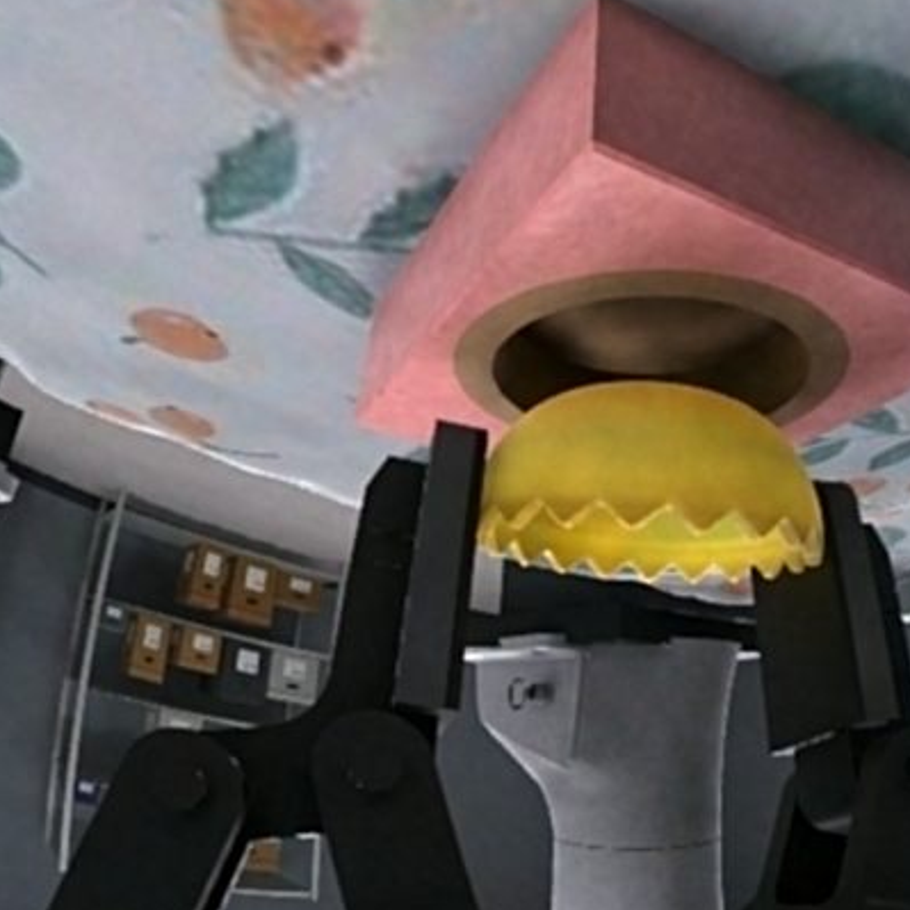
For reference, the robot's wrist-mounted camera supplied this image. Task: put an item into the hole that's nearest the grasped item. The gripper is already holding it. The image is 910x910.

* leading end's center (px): (652, 410)
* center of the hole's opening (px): (651, 381)
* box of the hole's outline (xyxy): [491, 296, 810, 440]
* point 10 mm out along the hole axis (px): (652, 445)
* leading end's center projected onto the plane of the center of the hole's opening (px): (652, 380)
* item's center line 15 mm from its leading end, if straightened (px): (653, 512)
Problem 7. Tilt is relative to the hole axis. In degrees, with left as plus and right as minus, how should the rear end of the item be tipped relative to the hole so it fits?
-4°
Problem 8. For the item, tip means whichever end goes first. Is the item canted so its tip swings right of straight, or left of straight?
Right
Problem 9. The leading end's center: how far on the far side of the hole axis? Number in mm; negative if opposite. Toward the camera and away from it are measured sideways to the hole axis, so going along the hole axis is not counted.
-0.3
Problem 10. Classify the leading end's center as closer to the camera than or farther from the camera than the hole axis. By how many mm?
0.3 mm closer
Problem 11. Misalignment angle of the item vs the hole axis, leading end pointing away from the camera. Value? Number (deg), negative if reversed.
-4
